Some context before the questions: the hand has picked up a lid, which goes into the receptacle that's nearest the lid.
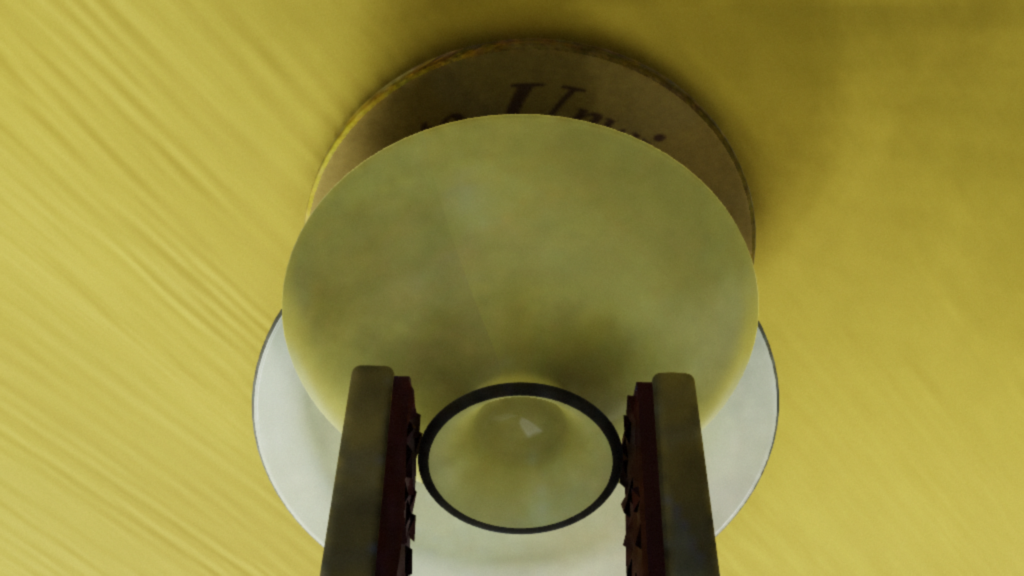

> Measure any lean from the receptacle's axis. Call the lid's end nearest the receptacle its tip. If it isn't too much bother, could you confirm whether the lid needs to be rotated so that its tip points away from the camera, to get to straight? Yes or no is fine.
Yes
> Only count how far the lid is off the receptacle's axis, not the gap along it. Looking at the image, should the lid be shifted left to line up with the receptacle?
Yes
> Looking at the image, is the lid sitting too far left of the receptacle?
No
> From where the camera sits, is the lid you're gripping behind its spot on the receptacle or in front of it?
In front
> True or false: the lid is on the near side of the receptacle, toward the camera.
True
